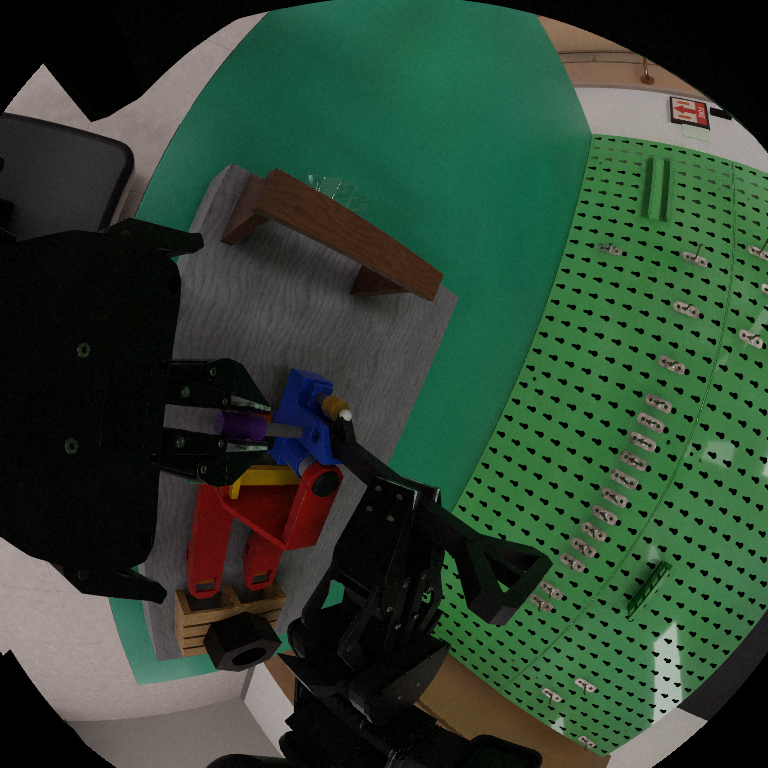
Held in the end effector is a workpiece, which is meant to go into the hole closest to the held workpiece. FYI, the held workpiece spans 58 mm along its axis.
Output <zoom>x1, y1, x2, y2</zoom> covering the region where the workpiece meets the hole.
<zoom>240, 380, 340, 480</zoom>
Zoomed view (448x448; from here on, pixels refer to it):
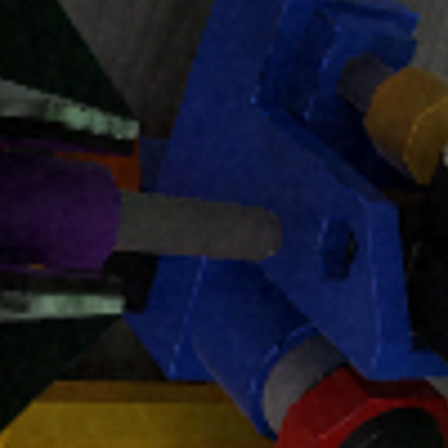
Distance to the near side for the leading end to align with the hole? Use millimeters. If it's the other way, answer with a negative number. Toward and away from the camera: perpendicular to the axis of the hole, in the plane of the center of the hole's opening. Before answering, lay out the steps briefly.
Leading end at (271, 235), hole at (335, 249)
Gap along the axis ≈ 4.5 mm
Pushed straight in, it lands at (296, 237)
Its miss has a component of 39.5 px to the far side
Scale that way ≈ 3.85 px/mm
Offset = 39.5 / 3.85 = 10.3 mm
Final answer: 10.3
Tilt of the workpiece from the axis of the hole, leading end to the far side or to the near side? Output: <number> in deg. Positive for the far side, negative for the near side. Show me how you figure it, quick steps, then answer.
If it were straight, the workpiece would be seen about 58° from end-on
It's seen about 53° from end-on
Its back end leans 58 - 53 = 5° to the near side, so its leading end points to the far side
Final answer: 5
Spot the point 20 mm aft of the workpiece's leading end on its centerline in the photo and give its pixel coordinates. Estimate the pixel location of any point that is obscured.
(157, 223)
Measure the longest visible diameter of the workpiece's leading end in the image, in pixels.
49 px
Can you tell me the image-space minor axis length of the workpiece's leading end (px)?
30 px
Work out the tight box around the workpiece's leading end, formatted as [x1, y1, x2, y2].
[256, 210, 286, 259]
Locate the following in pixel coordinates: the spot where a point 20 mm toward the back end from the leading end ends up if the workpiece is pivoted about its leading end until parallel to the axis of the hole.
(150, 223)
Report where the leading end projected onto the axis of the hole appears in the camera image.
(309, 247)
